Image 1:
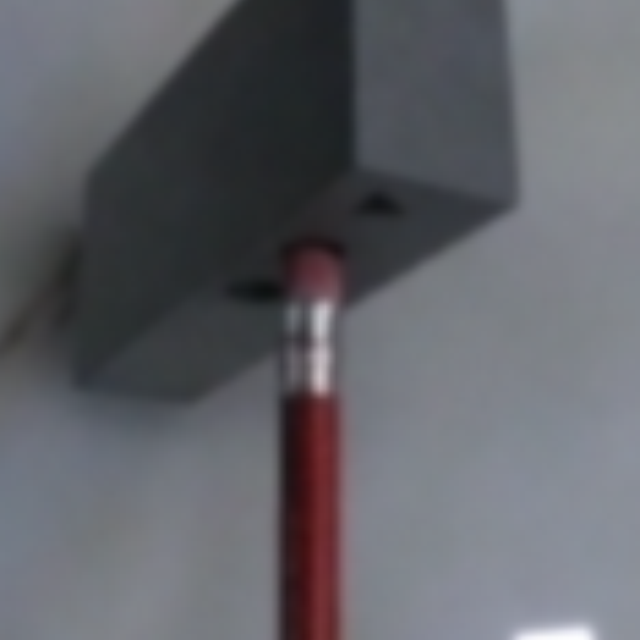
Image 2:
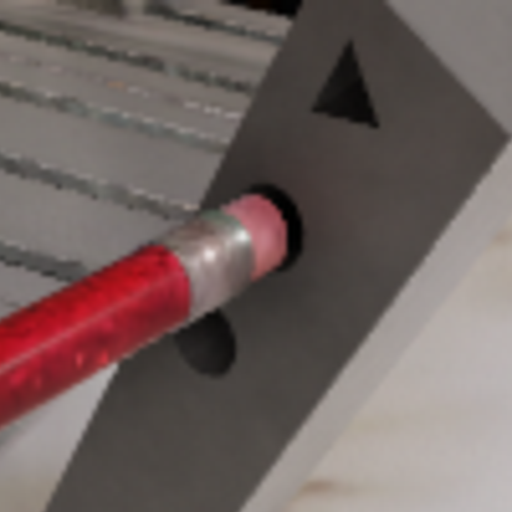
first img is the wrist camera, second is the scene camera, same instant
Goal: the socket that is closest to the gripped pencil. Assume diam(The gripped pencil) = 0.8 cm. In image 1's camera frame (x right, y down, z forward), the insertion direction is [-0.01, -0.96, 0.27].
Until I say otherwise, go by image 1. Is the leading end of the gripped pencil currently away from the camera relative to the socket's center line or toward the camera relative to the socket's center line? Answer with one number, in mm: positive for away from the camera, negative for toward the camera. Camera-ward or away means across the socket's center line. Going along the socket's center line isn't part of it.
0.0
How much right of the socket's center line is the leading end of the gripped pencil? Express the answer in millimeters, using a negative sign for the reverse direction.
-0.2
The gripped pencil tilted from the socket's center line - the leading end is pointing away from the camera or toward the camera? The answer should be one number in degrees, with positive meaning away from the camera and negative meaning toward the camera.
+4
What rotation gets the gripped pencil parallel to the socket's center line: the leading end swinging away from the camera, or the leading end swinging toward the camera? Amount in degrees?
Toward, 4 deg
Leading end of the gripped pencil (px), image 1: (310, 258)
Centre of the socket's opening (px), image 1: (312, 252)
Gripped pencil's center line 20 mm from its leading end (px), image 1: (309, 406)
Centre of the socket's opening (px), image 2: (268, 228)
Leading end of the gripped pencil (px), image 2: (262, 231)
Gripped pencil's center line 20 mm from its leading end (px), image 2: (154, 290)
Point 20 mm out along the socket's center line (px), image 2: (163, 302)
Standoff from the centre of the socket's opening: 0.9 mm
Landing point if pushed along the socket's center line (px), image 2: (266, 228)
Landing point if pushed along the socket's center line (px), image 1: (310, 252)
